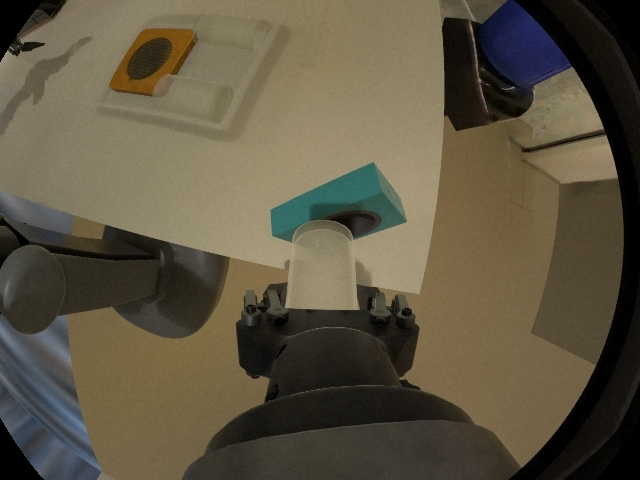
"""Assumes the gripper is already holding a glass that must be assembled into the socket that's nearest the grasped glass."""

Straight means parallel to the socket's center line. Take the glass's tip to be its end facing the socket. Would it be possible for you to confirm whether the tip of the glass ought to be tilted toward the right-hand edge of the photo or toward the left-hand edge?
It ought to be tilted toward the left-hand edge.

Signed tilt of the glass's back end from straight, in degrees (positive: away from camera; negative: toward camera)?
-18°

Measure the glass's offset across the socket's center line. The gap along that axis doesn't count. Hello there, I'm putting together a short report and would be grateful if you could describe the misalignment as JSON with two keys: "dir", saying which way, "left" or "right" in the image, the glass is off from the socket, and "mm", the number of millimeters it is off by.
{"dir": "left", "mm": 26.6}

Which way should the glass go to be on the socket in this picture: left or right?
right

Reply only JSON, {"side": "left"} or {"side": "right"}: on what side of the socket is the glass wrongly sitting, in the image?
{"side": "left"}
